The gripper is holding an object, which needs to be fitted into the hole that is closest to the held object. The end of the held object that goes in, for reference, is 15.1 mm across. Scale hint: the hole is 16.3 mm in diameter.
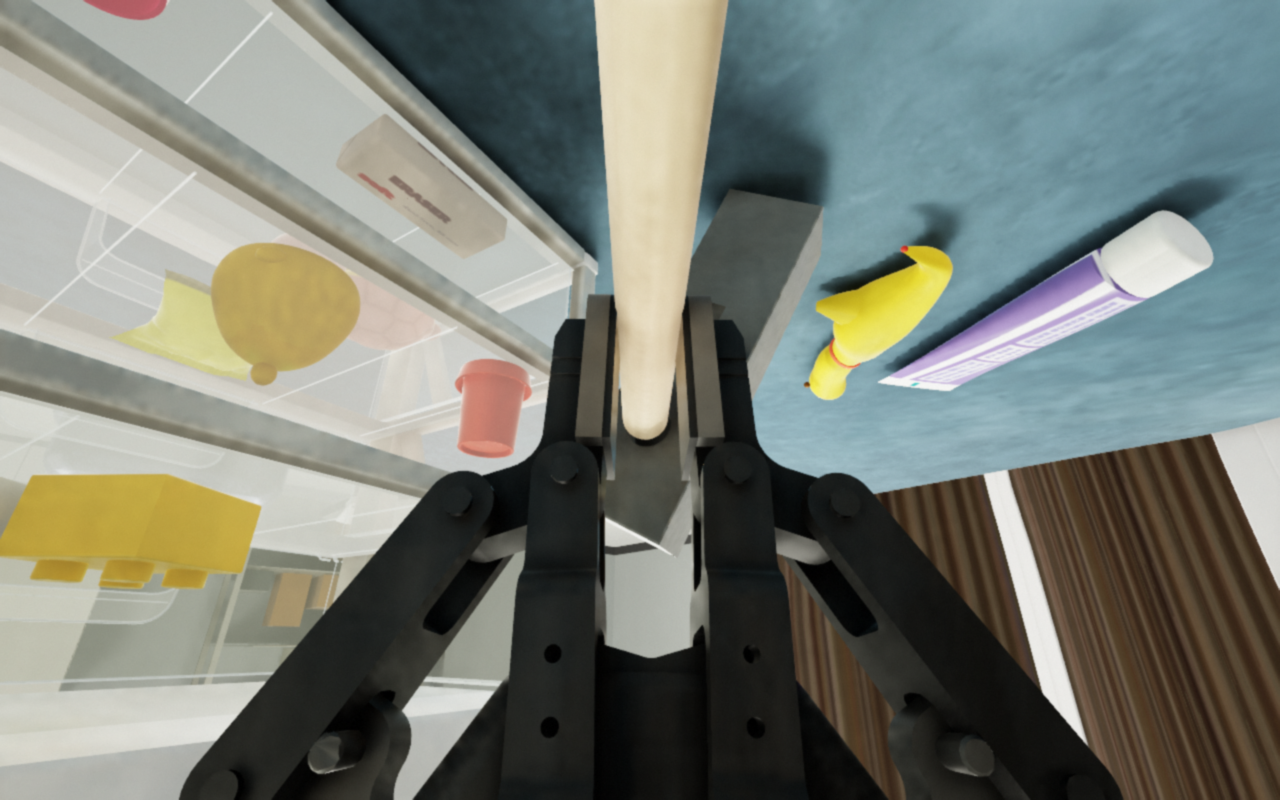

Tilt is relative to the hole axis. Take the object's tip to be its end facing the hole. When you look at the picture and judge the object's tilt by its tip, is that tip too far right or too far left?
The tip is too far left.
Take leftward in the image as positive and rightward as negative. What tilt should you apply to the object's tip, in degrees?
-15°
